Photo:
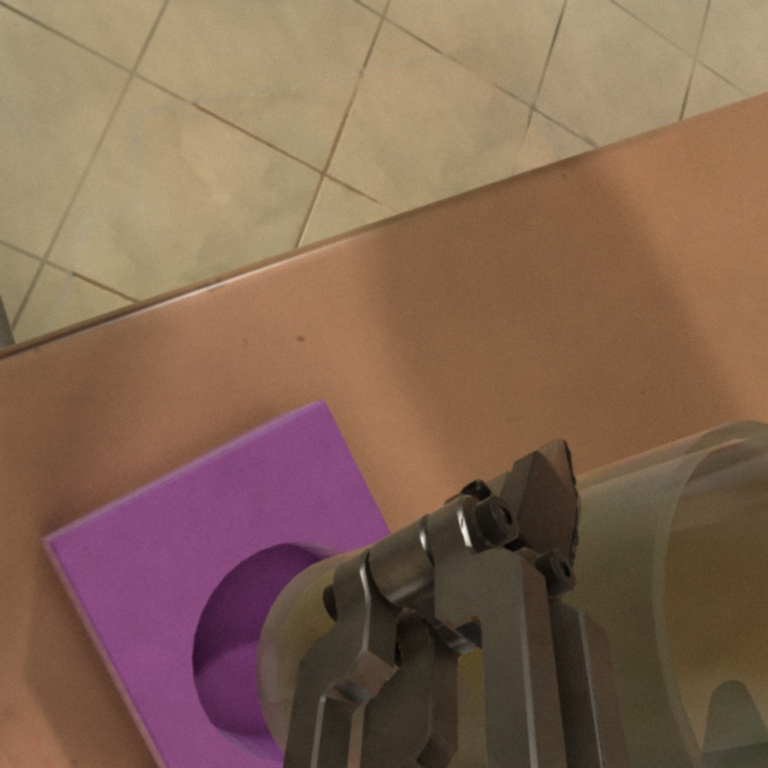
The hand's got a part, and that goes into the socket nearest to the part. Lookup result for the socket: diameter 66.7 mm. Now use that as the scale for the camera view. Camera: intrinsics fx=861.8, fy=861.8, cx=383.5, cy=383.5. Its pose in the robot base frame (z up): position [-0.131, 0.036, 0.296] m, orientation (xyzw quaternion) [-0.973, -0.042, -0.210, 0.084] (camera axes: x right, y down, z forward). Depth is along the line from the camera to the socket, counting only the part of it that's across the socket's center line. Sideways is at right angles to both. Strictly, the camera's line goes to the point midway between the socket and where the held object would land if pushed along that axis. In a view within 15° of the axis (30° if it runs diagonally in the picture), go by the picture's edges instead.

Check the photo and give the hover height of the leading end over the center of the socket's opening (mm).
33.9 mm
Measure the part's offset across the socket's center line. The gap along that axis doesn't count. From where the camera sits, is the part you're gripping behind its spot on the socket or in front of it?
Behind
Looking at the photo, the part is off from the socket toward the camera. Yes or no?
No
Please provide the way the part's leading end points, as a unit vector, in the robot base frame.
[-0.16, -0.17, -0.97]
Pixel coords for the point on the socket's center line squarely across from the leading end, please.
(337, 665)
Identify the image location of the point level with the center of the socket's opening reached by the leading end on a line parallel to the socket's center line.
(314, 650)
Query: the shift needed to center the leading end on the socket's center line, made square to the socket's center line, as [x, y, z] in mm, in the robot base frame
[-5.3, 0.4, 0.0]
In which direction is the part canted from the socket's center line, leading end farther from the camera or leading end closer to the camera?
Closer
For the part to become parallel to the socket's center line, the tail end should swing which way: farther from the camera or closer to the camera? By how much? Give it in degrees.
Closer, 5.7 degrees
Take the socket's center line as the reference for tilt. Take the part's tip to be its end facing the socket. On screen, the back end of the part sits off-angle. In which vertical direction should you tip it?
Down
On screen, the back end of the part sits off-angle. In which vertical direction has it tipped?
Up
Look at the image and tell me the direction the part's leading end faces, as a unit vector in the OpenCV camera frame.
[-0.56, 0.29, 0.78]
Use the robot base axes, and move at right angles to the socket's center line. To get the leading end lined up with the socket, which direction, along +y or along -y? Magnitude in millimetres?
+y, 0.4 mm
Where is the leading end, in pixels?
(355, 666)
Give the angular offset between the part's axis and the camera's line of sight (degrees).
32.3 degrees
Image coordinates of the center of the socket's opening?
(298, 649)
